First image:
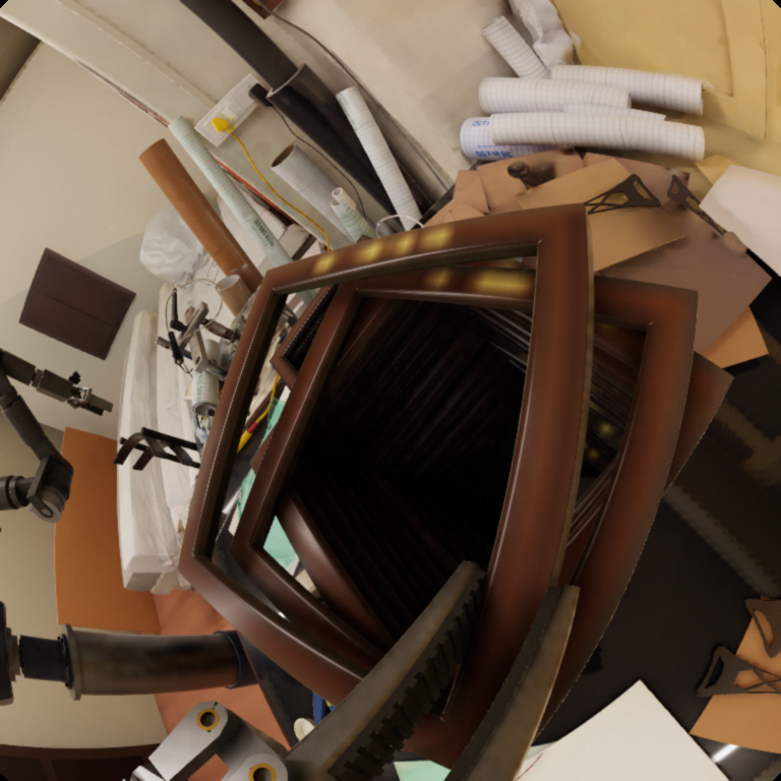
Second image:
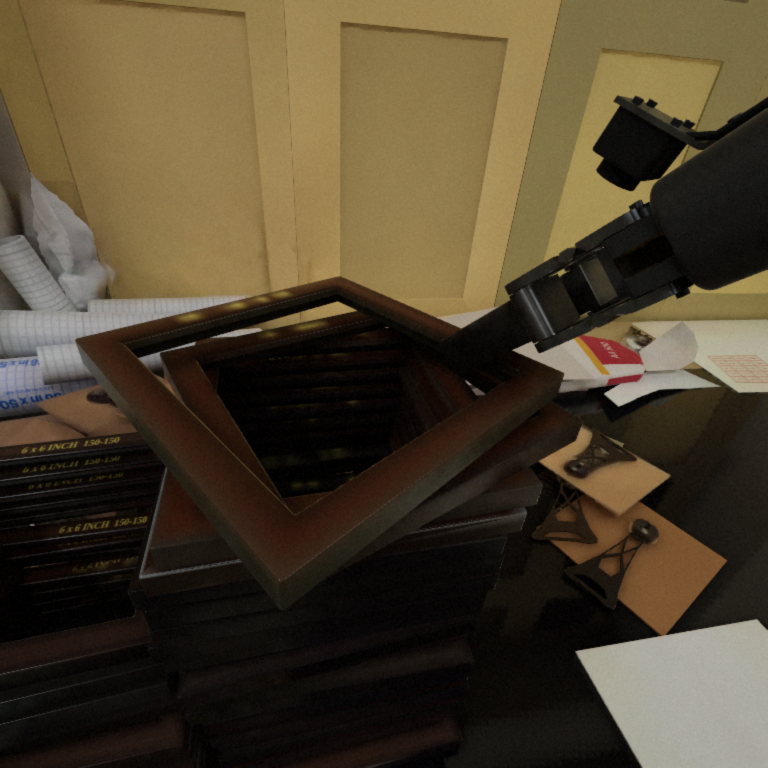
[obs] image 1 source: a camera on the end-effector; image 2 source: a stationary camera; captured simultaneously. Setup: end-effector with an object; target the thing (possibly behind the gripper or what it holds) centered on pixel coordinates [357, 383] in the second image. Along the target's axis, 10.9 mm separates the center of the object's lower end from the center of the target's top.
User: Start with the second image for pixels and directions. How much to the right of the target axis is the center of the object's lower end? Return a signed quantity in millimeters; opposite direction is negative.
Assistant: -18.7
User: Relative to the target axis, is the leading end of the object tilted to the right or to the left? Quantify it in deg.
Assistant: 0.8° left
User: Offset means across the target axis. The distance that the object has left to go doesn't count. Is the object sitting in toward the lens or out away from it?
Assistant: in
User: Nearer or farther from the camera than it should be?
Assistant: nearer
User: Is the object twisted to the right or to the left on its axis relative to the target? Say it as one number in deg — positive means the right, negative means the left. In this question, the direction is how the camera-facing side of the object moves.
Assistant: +10.8
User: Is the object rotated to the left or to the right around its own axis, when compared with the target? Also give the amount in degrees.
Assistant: 10.8° right
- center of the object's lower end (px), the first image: [346, 446]
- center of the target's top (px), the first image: [406, 466]
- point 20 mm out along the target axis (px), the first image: [374, 456]
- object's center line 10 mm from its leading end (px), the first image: [329, 440]
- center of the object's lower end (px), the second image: [324, 379]
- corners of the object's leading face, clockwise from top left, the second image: [82, 363], [339, 293], [557, 395], [283, 614]
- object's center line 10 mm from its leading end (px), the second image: [324, 363]
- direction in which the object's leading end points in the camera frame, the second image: [-0.07, 0.84, 0.54]
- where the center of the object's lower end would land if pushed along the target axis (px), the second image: [324, 396]
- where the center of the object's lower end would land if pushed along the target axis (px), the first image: [363, 452]
